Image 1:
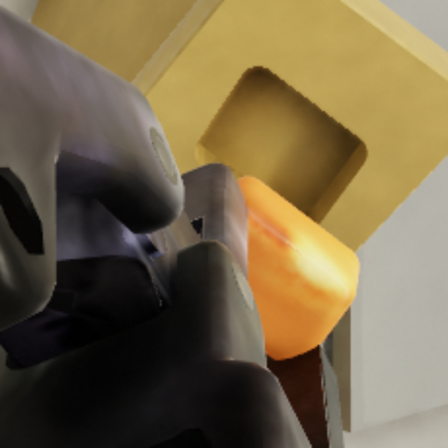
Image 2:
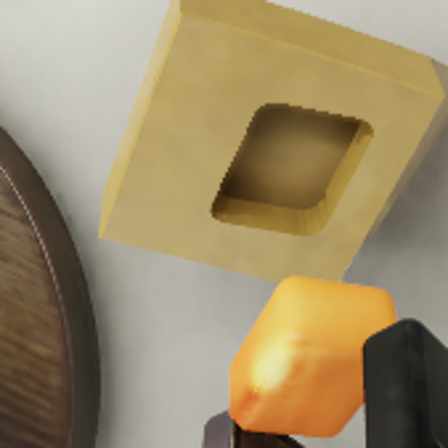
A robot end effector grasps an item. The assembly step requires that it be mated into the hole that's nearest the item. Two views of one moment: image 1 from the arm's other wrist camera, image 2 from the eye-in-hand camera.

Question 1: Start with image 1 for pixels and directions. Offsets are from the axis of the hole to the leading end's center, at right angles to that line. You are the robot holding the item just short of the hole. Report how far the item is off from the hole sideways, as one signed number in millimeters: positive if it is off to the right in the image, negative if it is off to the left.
-2 mm
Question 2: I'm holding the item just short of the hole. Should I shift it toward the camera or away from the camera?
I should shift it away from the camera.
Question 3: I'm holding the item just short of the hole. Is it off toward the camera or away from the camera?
It's off toward the camera.
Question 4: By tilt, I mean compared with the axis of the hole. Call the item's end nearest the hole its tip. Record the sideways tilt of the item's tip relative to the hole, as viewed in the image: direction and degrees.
Right, 4°
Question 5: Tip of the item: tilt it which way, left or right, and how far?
4° to the left
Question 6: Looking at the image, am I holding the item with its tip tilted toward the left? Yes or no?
No
